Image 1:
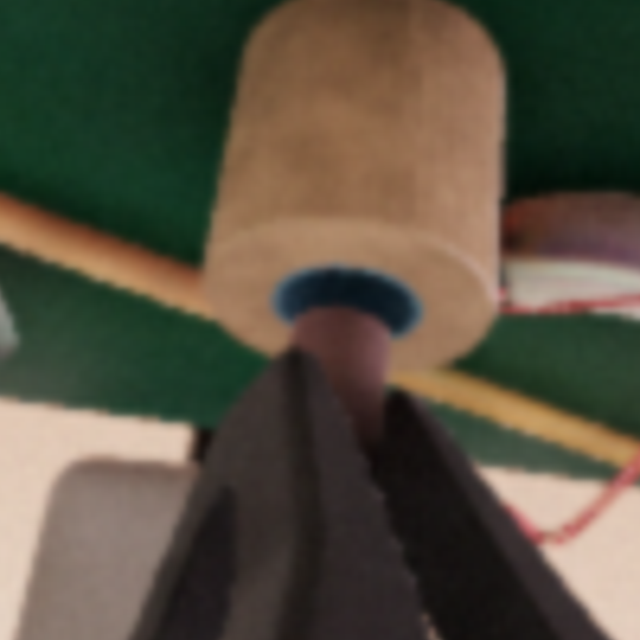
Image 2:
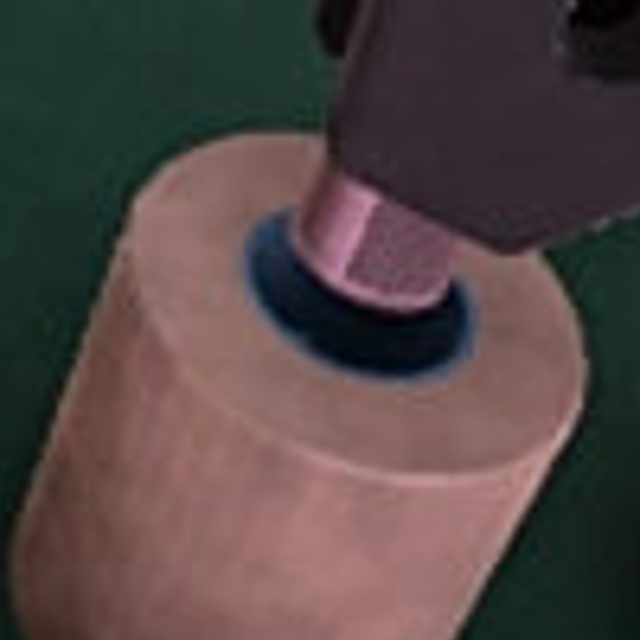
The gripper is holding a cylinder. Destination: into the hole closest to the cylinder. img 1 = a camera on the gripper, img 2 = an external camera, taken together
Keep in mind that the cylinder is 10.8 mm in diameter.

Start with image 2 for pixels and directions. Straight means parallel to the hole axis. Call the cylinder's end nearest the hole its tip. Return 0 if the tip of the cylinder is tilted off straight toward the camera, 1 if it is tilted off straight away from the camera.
0
